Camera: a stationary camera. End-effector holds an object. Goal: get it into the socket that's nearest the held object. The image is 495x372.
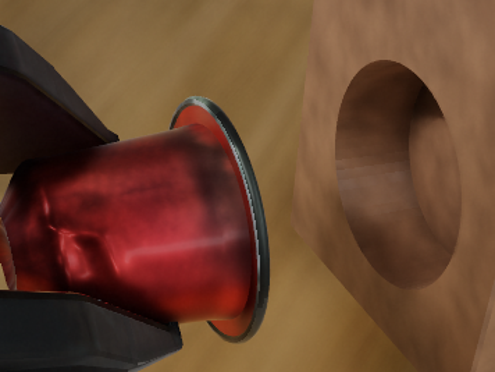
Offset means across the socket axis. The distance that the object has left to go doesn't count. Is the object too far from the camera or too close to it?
Too far from the camera, by 3.3 mm.
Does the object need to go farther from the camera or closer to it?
Closer to the camera, by 3.3 mm.
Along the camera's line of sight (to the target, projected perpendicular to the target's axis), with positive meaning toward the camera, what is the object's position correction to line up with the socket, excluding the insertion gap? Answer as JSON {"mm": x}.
{"mm": 3.3}
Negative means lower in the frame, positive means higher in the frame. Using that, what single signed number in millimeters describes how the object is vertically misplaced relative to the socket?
-2.5 mm
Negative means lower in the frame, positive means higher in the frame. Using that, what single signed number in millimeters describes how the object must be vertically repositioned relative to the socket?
+2.5 mm
